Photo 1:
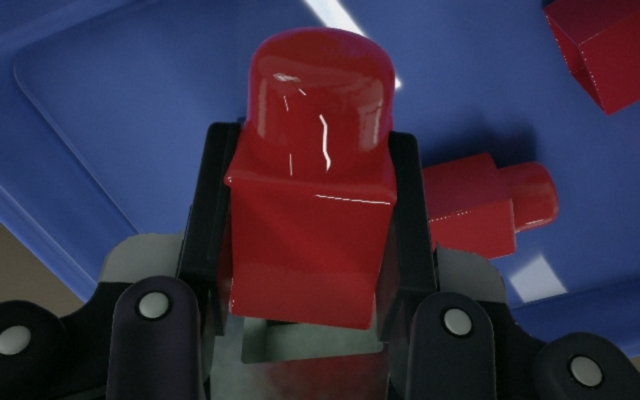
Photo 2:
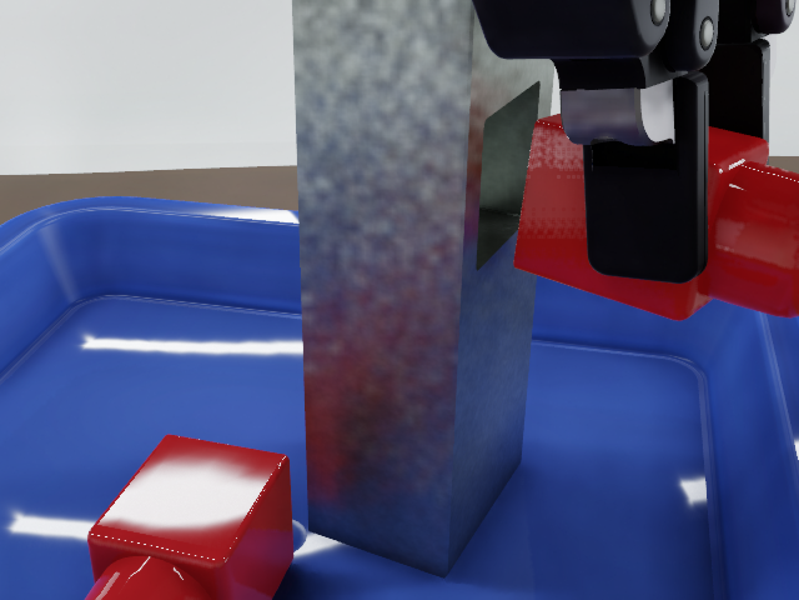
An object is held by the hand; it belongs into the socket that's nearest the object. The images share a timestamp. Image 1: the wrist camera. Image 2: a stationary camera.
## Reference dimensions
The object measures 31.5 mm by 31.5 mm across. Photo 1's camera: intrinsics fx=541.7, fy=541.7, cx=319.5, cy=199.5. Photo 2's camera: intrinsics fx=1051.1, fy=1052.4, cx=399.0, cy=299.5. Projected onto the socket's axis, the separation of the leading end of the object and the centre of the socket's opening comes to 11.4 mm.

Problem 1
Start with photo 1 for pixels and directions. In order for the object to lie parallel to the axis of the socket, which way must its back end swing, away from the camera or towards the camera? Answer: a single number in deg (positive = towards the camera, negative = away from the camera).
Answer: 0

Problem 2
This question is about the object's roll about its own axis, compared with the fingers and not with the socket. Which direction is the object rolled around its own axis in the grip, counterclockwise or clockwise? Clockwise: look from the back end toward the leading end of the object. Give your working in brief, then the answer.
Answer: Across its leading end, its midline runs from [242, 264] to [372, 278]
Square in the fingers, that would run from [241, 268] to [371, 274]
So it's rolled about 5° clockwise
Answer: clockwise

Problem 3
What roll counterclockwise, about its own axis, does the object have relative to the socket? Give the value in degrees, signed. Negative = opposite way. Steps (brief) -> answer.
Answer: Across its leading end, its midline runs from [242, 264] to [372, 278]
Matched to the socket, that would run from [241, 270] to [371, 272]
So it's rolled about 7° clockwise
Answer: -7

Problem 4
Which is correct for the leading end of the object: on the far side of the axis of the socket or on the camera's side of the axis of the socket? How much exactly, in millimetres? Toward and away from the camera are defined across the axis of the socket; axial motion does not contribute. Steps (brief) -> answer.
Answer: Photo 1: leading end at [307, 271], socket at [310, 301]
Photo 2: leading end at [558, 182], socket at [509, 173]
Let g be the gap along the axis, d the offset away from photo 1's camera, and s the offset to the right in photo 1
s ≈ 0.4 mm
In photo 1 it looks 7.1 mm out along the axis: 0.64 g + 0.77 d = 7.1
In photo 2 it looks 10.7 mm out along the axis: 0.95 g + 0.15 d - 0.27 s = 10.7
Solving: g = 11.4 mm, d = -0.3 mm
Answer: camera's side, 0.3 mm

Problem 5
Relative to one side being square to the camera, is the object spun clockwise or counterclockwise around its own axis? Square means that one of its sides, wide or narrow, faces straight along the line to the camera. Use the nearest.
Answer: clockwise
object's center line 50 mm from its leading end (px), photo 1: [322, 82]
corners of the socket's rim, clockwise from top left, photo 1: [249, 259], [368, 248], [384, 351], [240, 364]
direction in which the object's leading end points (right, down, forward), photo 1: [-0.07, 0.78, 0.63]
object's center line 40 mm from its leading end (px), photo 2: [741, 233]
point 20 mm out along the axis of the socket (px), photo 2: [598, 189]
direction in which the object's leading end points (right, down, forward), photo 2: [-0.81, -0.30, 0.50]
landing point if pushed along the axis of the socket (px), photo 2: [508, 173]
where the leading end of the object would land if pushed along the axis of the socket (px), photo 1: [312, 301]
